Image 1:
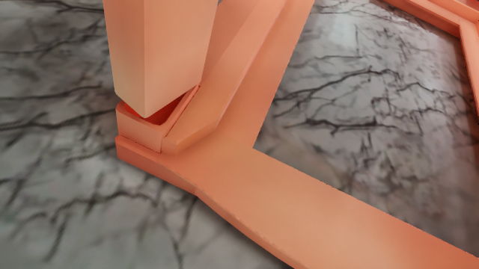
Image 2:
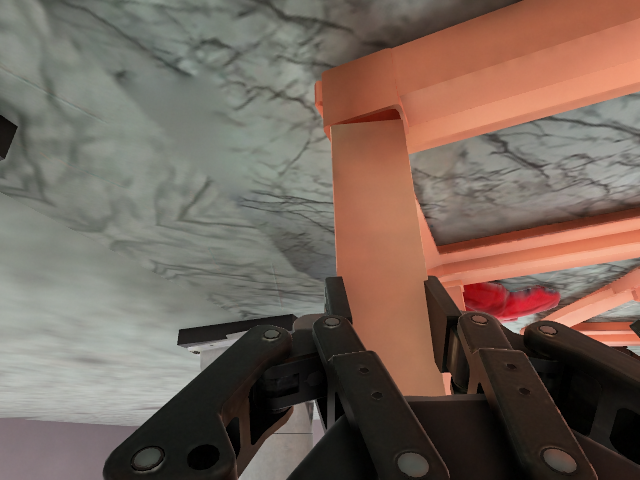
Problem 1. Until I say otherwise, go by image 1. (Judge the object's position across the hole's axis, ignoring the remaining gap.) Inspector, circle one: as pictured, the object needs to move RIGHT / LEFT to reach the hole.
Right
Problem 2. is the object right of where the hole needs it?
no
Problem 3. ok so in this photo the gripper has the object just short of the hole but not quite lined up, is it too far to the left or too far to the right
too far to the left
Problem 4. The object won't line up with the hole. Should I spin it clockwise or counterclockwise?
Spin it 18° counterclockwise.
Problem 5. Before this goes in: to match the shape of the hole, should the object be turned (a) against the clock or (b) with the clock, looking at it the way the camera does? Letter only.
a
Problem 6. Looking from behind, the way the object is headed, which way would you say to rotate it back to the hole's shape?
Counterclockwise.
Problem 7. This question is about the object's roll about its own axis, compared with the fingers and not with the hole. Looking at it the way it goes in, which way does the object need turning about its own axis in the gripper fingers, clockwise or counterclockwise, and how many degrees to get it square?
7° clockwise
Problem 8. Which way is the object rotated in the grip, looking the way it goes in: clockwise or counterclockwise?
counterclockwise
